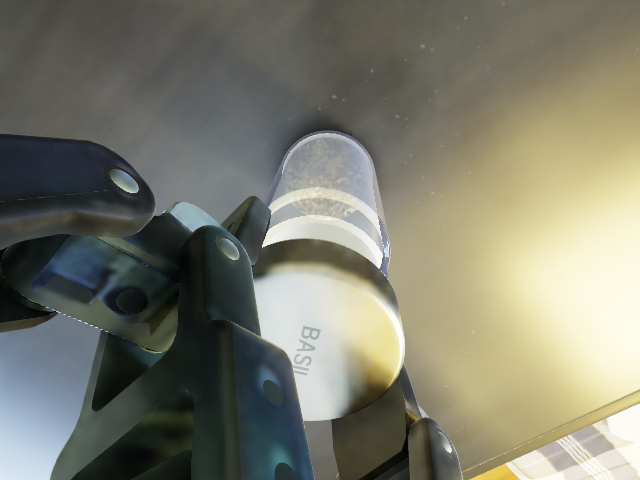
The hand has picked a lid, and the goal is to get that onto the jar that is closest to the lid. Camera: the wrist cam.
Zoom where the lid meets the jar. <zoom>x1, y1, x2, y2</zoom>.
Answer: <zoom>170, 90, 490, 410</zoom>
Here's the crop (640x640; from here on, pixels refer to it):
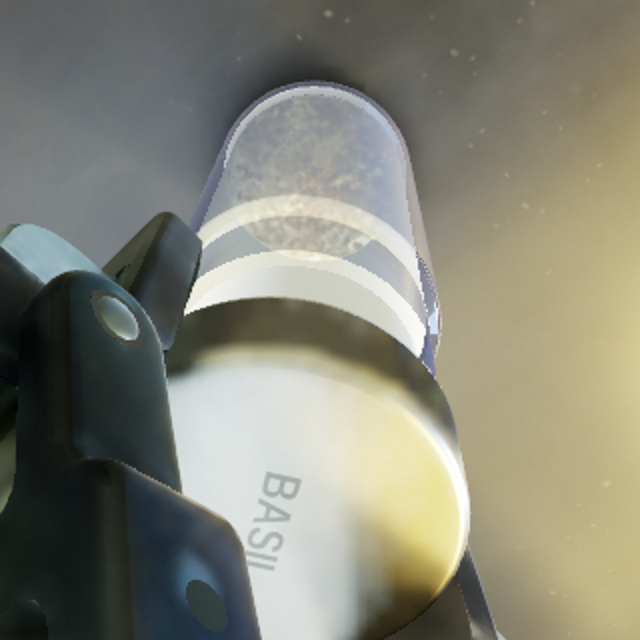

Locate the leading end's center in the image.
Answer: (278, 452)

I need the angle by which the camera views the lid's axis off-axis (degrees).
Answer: 38

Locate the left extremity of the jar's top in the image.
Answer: (158, 320)

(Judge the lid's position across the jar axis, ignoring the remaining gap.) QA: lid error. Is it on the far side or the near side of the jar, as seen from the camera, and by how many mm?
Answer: Far side, 2.1 mm

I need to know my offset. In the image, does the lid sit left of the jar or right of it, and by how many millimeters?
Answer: Left of it, 0.8 mm

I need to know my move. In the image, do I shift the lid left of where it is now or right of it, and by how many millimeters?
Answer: Right of it, 0.8 mm

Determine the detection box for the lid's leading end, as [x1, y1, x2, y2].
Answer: [102, 294, 457, 582]

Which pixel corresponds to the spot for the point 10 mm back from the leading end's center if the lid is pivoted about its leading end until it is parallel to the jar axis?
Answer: (271, 506)

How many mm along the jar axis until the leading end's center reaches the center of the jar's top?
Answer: 25.6 mm

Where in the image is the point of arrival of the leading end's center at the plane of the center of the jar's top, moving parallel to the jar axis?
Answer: (290, 347)

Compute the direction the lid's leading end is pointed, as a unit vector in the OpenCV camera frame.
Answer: [0.05, -0.46, 0.89]

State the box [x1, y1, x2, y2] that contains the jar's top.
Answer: [161, 206, 437, 447]

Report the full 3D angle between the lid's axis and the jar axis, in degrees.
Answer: 1
